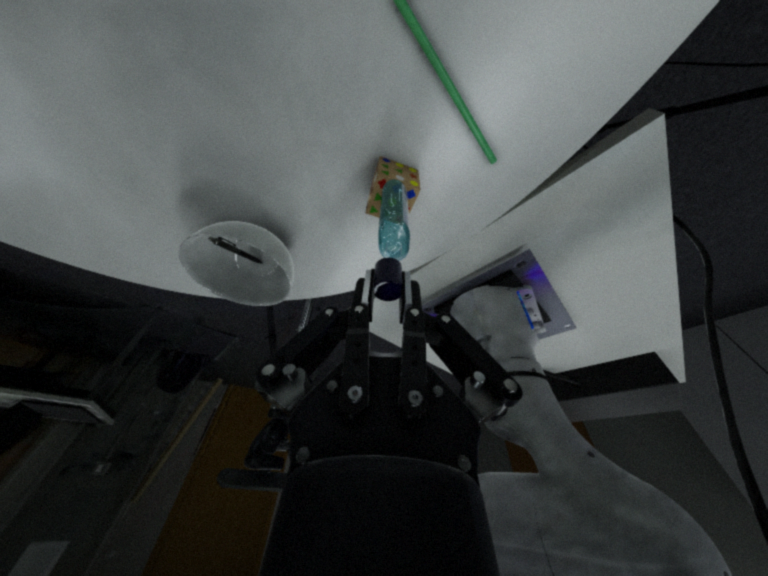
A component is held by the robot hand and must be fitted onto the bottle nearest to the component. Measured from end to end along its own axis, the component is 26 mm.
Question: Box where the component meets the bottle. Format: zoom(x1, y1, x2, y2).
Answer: zoom(310, 200, 430, 320)
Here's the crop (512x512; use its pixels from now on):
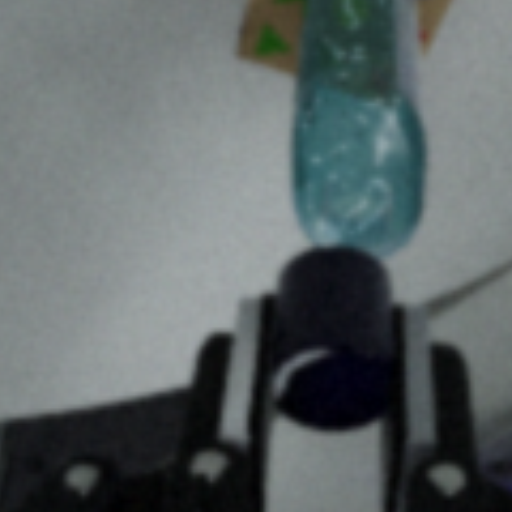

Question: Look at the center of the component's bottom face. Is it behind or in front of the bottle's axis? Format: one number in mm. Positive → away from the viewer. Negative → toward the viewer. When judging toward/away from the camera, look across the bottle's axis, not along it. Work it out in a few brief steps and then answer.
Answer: Leading end at (334, 289), bottle at (355, 191)
Gap along the axis ≈ 39.3 mm
Pushed straight on, it lands at (337, 163)
Its miss has a component of 28.5 px toward the viewer
Scale that way ≈ 3.66 px/mm
Offset = 28.5 / 3.66 = 7.8 mm
=> -7.8

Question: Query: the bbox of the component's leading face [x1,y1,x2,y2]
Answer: [275, 243, 392, 330]
